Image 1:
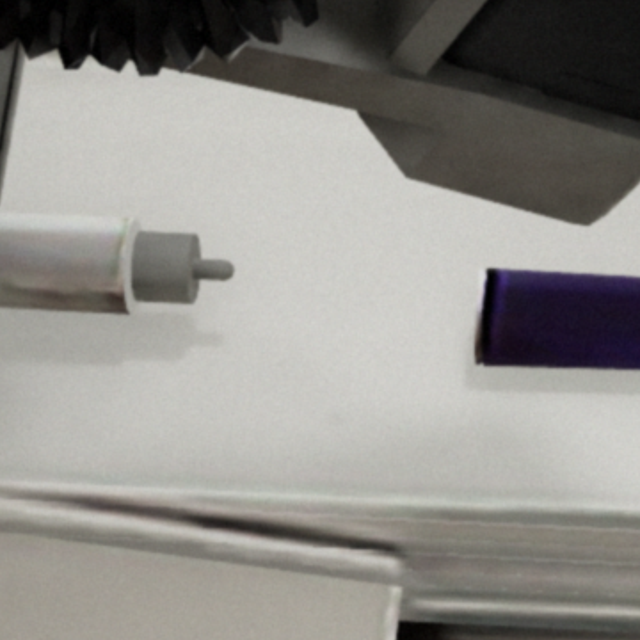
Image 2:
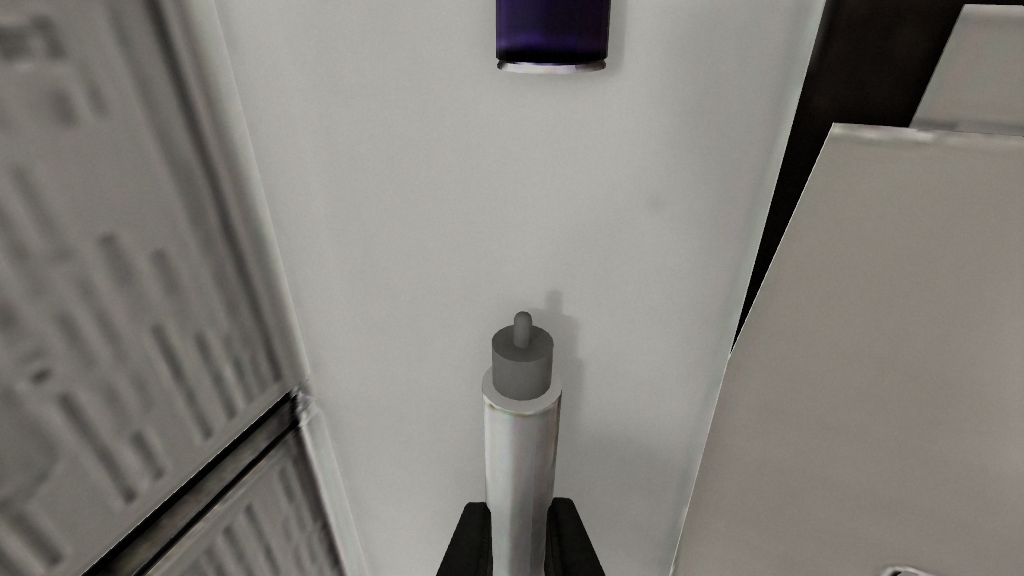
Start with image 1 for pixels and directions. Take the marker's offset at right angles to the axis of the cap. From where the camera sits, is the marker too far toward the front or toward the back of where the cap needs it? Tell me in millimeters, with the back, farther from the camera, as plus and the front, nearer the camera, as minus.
-2 mm
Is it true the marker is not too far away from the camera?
Yes
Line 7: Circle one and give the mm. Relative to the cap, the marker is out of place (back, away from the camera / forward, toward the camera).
Forward, toward the camera, 2 mm
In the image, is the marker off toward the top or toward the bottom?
Top
